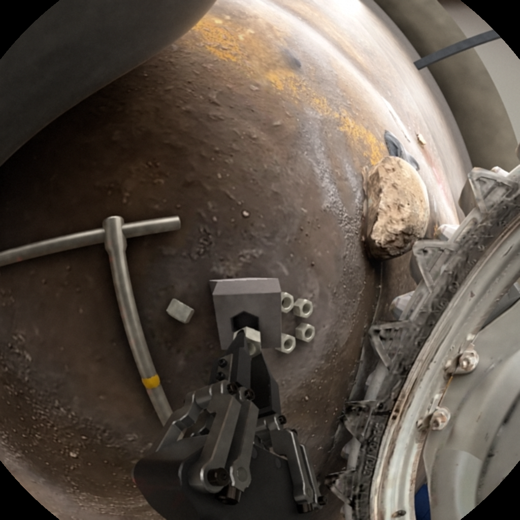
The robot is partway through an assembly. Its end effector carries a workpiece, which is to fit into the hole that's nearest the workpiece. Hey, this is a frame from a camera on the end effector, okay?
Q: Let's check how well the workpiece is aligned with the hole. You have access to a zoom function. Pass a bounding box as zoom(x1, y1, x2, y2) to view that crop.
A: zoom(190, 290, 290, 390)
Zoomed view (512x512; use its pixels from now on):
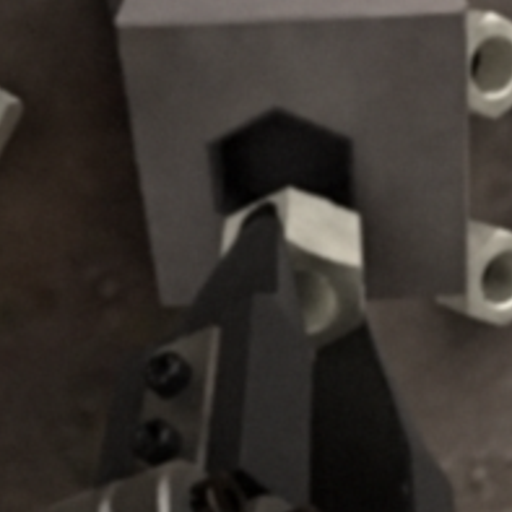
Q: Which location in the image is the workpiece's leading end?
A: (295, 240)
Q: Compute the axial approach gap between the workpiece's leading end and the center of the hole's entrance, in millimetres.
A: 5.5 mm
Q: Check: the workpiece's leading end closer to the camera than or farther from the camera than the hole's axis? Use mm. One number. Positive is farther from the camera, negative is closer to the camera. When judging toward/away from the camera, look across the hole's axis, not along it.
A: 8.0
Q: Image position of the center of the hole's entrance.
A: (282, 176)
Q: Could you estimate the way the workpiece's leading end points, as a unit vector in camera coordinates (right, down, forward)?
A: [-0.01, -0.35, 0.94]
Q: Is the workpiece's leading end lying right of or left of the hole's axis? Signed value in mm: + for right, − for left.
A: 2.6
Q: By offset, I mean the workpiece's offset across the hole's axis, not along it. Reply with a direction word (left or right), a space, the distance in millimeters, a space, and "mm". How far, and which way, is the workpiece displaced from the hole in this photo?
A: right 2.6 mm
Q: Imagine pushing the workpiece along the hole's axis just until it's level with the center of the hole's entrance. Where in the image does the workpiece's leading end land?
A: (296, 219)
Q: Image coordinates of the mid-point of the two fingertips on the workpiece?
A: (301, 253)
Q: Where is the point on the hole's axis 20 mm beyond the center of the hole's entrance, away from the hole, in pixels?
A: (276, 255)
